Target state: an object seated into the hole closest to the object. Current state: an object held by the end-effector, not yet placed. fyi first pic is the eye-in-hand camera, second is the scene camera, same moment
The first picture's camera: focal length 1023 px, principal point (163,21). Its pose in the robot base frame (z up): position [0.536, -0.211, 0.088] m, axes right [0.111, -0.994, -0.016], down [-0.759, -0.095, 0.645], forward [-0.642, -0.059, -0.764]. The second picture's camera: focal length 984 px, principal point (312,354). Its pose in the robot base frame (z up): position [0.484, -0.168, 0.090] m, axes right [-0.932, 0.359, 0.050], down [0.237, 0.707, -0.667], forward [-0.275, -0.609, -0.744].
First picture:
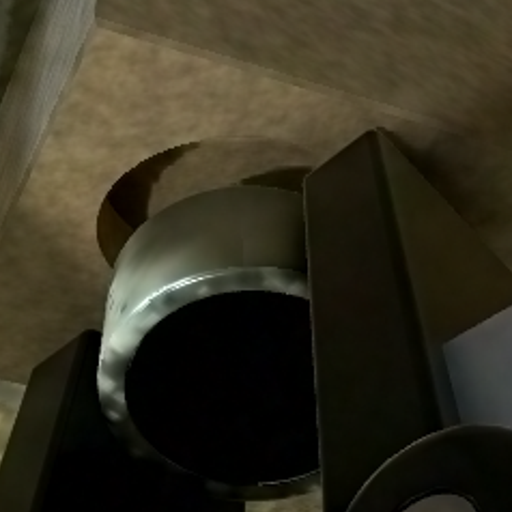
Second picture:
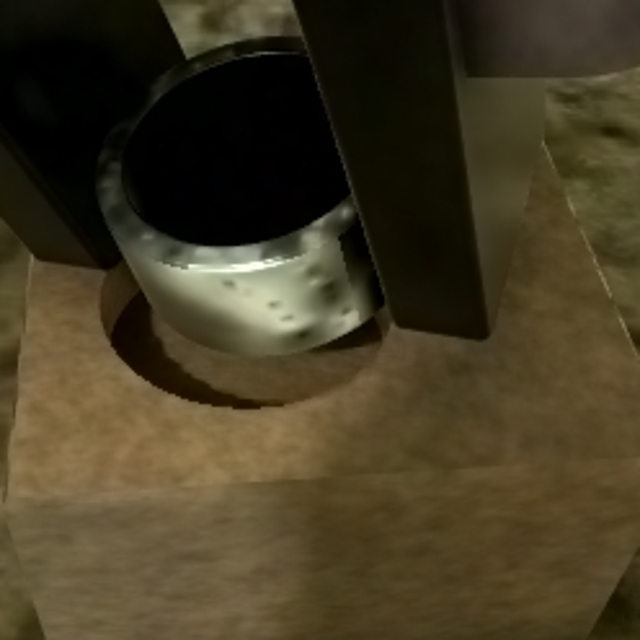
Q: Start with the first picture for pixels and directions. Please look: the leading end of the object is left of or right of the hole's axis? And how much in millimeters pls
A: right, 0.5 mm

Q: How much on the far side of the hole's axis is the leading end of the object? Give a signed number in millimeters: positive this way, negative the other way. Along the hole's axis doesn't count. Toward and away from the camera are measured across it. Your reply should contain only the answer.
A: 3.3

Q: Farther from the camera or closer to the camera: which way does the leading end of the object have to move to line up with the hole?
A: closer

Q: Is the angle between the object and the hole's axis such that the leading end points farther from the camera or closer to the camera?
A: farther
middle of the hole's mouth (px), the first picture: (236,233)
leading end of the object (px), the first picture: (245,300)
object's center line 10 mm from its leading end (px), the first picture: (251,385)
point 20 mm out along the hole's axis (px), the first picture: (247,454)
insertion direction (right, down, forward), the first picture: [0.02, -0.64, 0.76]
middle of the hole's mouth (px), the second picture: (247,294)
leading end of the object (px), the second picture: (279,236)
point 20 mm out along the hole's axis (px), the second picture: (247,87)
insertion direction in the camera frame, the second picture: [-0.05, 0.67, 0.74]
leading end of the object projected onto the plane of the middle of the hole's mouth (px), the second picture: (278,277)
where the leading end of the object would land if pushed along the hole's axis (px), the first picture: (243,256)

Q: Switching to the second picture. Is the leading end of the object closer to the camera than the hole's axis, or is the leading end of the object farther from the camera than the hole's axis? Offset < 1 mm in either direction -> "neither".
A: farther
